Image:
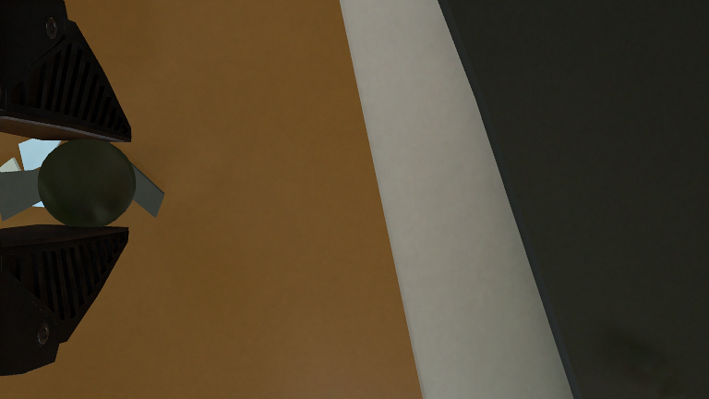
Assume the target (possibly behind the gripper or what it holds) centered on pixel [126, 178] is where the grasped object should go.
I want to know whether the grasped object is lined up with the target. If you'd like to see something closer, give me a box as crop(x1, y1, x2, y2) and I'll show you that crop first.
crop(50, 90, 220, 260)
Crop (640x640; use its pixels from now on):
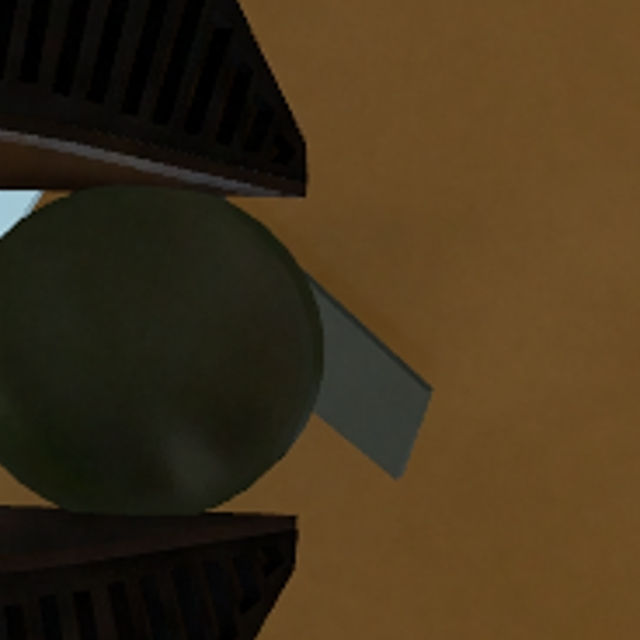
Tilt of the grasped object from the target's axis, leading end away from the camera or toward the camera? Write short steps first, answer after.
Leading end at (152, 347)
10 mm back along its center line: (124, 361)
If it were straight, that would be at (102, 364)
The difference has a component of 20.5 px toward the camera
At about 13.21 px/mm, that's 20.5 / 13.21 = 1.6 mm
Its rear end leans asin(1.6 / 10) = 9° that way, so its leading end points away from the camera
=> away
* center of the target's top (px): (288, 331)
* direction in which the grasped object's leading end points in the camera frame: [-0.16, -0.13, 0.98]
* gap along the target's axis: 30.2 mm
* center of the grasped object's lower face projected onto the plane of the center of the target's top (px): (279, 305)
